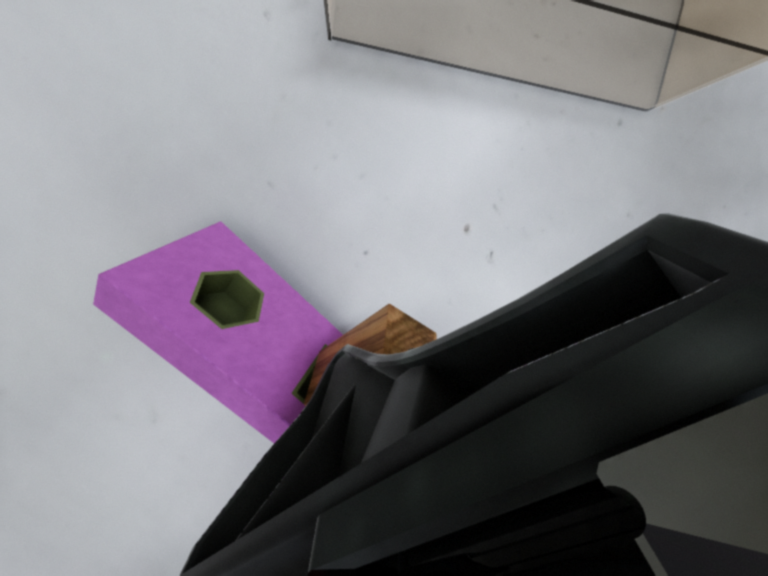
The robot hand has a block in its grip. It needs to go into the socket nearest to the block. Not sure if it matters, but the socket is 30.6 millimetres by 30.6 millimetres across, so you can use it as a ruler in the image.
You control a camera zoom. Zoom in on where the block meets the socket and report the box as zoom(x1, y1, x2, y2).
zoom(270, 310, 480, 520)
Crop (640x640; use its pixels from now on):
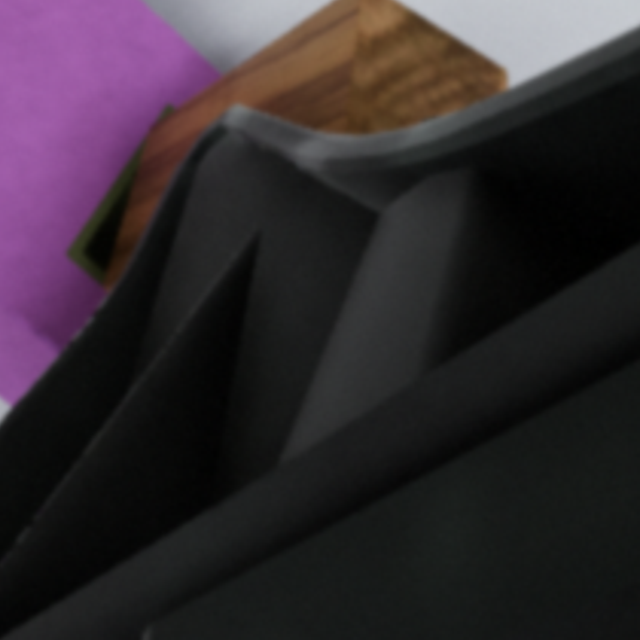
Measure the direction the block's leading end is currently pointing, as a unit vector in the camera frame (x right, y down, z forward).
[-0.64, 0.48, 0.60]
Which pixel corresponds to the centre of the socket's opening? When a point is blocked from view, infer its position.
(194, 235)
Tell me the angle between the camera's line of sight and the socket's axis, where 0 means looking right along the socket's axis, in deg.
37
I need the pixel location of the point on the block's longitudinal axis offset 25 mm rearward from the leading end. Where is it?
(285, 189)
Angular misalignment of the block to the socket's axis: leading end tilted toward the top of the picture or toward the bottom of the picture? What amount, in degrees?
0 deg
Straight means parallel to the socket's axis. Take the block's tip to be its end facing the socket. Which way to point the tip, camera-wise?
Toward the camera.
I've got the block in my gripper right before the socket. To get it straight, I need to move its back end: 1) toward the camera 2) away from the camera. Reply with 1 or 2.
2
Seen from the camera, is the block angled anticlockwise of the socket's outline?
Yes
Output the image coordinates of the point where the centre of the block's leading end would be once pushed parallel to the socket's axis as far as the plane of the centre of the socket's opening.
(195, 235)
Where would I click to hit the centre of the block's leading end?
(199, 233)
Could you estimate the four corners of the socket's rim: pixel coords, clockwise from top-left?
(171, 116), (287, 221), (221, 369), (81, 252)
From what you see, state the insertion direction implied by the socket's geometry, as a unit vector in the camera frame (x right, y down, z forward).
[-0.66, 0.49, 0.56]
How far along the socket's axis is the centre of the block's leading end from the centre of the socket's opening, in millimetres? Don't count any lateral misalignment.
1.4 mm
